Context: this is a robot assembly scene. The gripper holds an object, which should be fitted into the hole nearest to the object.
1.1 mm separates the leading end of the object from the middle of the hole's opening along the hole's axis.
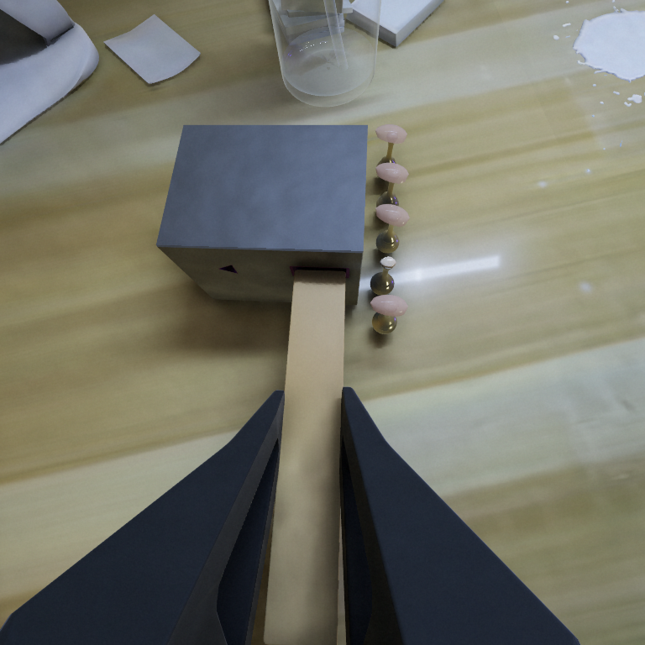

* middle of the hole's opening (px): (319, 272)
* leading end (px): (320, 274)
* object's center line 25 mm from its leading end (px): (317, 335)
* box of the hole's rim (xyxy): [292, 266, 346, 277]
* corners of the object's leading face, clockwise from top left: (294, 269), (345, 270), (344, 280), (296, 278)
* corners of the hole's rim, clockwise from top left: (292, 266), (346, 268), (346, 277), (295, 275)
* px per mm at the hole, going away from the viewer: 1.1
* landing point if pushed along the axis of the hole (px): (320, 272)
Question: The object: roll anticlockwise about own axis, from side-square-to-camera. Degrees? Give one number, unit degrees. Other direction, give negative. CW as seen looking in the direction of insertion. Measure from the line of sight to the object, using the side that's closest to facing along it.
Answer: 3.1
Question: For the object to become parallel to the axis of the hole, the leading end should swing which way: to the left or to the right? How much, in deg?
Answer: 1.1° right
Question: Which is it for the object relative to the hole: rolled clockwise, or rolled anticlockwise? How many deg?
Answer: 2.1° clockwise
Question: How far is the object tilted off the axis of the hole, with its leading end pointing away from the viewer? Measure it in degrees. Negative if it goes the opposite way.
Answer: 5.0
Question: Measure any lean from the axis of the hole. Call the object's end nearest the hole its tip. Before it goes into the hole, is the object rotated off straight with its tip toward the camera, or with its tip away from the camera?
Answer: It's rotated with its tip away from the camera.
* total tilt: 5.1°
